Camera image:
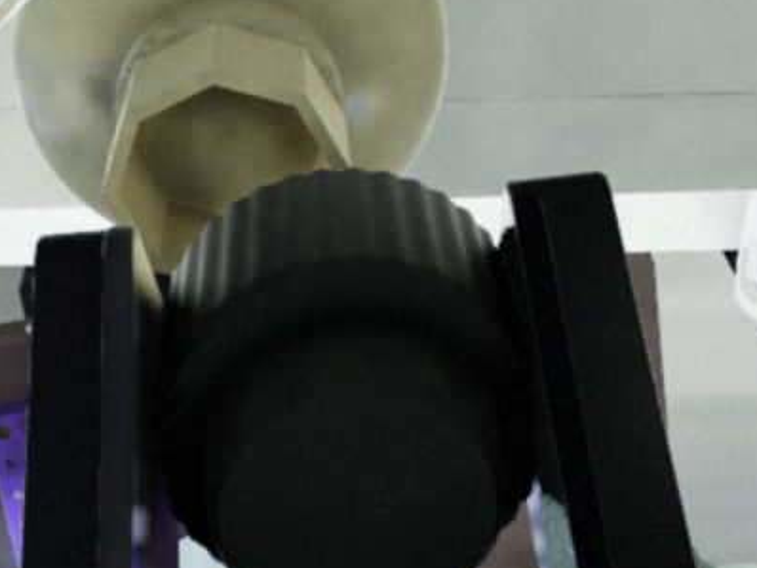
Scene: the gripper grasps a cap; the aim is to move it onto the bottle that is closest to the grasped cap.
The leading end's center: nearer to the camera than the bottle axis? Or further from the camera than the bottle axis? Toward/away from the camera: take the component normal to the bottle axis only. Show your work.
Leading end at (341, 328), bottle at (225, 183)
Gap along the axis ≈ 21.1 mm
Pushed straight on, it lands at (330, 189)
Its miss has a component of 8.2 px further from the camera
Scale that way ≈ 10.02 px/mm
Offset = 8.2 / 10.02 = 0.8 mm
Answer: Further
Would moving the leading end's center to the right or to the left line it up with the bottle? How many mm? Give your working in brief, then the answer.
Leading end at (341, 328), bottle at (225, 183)
Gap along the axis ≈ 21.1 mm
Pushed straight on, it lands at (330, 189)
Its miss has a component of 104.9 px to the right
Scale that way ≈ 11.25 px/mm
Offset = 104.9 / 11.25 = 9.3 mm
Answer: 9.3 mm left
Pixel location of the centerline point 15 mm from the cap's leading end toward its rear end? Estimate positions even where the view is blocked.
(352, 455)
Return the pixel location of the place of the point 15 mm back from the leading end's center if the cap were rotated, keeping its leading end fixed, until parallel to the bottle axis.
(351, 461)
